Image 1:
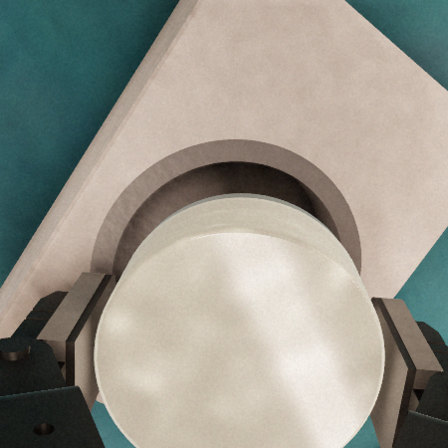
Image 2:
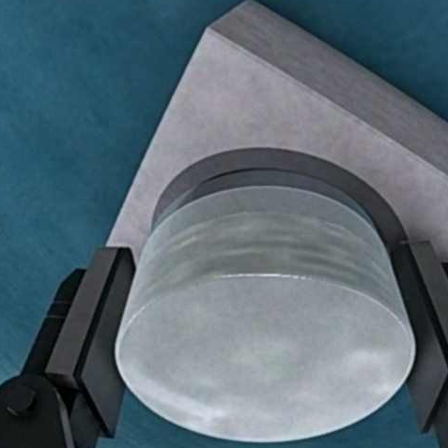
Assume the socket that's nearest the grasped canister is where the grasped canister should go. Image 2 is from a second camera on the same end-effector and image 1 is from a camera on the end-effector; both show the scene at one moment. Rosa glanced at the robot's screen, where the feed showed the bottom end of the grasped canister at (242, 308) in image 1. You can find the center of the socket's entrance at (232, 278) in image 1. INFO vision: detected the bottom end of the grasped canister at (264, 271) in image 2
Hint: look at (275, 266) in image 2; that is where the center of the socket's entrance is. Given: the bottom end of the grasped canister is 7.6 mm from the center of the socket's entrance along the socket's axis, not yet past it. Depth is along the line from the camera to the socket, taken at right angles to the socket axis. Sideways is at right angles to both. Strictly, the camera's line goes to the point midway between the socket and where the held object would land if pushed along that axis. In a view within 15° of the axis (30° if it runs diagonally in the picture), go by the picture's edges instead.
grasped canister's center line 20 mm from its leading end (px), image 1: (241, 344)
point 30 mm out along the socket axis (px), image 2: (247, 358)
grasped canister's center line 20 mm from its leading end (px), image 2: (265, 337)
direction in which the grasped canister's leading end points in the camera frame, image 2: [-0.01, -0.45, 0.89]
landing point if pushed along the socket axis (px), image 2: (270, 251)
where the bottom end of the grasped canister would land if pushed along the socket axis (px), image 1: (236, 296)
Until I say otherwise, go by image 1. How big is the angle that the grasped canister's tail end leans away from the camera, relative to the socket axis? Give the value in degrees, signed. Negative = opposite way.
-7
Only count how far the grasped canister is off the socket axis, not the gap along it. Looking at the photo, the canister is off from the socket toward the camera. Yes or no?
No
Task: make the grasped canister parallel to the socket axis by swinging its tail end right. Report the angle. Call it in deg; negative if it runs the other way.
11
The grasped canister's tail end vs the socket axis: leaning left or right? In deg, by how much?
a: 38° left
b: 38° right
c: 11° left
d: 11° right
c
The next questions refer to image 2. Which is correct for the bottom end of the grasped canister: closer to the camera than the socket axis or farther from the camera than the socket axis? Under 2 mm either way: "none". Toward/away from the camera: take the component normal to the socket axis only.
closer
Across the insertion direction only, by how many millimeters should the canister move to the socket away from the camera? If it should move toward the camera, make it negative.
+4.3 mm
